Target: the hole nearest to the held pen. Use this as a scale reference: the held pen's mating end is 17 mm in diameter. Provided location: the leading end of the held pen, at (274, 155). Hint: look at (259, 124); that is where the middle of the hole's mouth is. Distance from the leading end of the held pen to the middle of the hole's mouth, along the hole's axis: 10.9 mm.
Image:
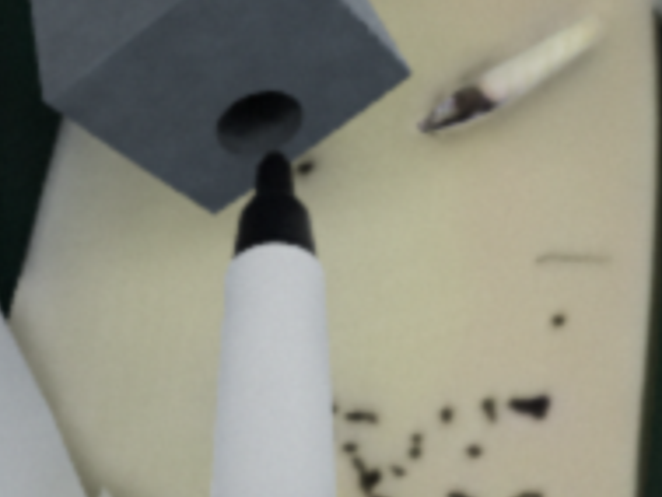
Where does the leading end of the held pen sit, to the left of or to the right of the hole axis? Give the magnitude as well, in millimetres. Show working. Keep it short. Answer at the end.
Leading end at (274, 155), hole at (259, 124)
Gap along the axis ≈ 10.9 mm
Pushed straight in, it lands at (260, 118)
Its miss has a component of 2.5 px to the right
Scale that way ≈ 4.8 px/mm
Offset = 2.5 / 4.8 = 0.5 mm
Answer: right, 0.5 mm
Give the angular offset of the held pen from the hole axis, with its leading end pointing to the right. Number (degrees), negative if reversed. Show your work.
Leading end at (274, 155)
50 mm back along its center line: (274, 354)
If it were straight, that would be at (357, 363)
The difference has a component of 72.2 px to the left
At about 6.19 px/mm, that's 72.2 / 6.19 = 11.7 mm
Its back end leans asin(11.7 / 50) = 14° that way, so its leading end points to the right
Answer: 14
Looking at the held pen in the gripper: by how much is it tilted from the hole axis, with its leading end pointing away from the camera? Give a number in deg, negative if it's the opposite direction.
11
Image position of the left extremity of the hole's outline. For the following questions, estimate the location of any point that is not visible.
(217, 140)
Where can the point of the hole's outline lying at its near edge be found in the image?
(248, 95)
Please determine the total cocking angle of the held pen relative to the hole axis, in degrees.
17°
